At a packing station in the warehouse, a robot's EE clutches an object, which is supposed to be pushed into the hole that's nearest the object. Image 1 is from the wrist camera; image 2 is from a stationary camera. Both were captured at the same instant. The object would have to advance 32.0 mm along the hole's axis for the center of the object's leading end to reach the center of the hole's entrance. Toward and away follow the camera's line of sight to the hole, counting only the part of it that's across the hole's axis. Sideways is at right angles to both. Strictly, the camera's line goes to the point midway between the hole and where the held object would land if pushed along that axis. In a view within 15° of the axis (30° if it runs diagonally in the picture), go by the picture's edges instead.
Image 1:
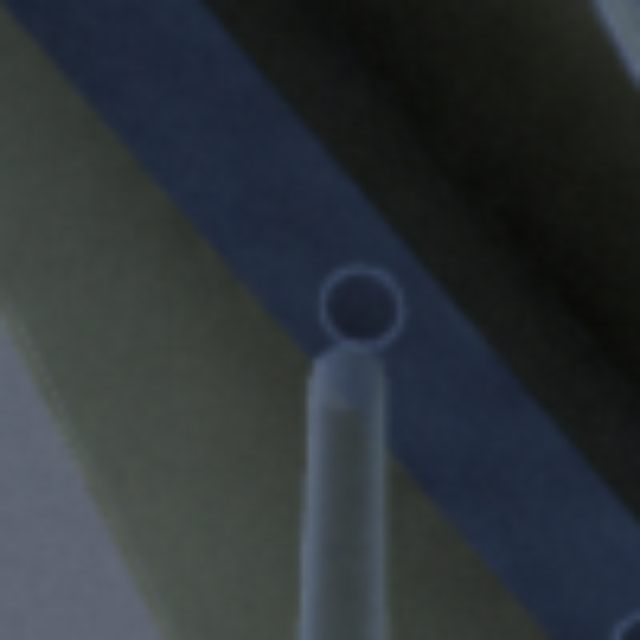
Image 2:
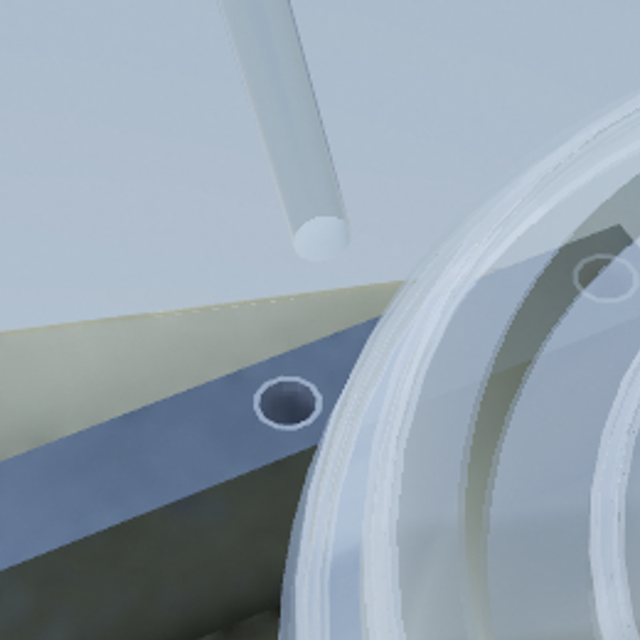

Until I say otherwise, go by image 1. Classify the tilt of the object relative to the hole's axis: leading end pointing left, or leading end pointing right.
left
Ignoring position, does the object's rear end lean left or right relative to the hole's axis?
right
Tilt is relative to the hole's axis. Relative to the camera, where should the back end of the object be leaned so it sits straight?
Toward the camera
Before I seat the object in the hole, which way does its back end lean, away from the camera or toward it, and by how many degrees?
Away from the camera, by 6 degrees.
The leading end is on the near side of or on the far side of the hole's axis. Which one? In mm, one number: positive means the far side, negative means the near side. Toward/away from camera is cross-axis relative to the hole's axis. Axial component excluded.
-5.4
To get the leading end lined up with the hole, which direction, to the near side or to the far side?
far side
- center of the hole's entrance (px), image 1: [361, 308]
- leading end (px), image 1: [348, 378]
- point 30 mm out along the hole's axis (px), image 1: [311, 420]
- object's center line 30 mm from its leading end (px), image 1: [344, 583]
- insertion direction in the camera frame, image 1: [0.13, -0.48, 0.87]
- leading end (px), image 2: [322, 238]
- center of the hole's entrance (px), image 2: [287, 402]
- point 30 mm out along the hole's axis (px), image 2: [287, 221]
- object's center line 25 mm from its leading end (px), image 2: [272, 67]
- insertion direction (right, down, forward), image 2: [0.04, 0.61, 0.79]
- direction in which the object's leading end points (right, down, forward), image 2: [0.23, 0.53, 0.82]
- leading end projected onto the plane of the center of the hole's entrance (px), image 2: [318, 432]
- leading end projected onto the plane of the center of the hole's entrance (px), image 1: [398, 261]
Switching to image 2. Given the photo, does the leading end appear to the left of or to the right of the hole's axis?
right
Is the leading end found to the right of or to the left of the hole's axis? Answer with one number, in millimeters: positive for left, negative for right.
-3.6
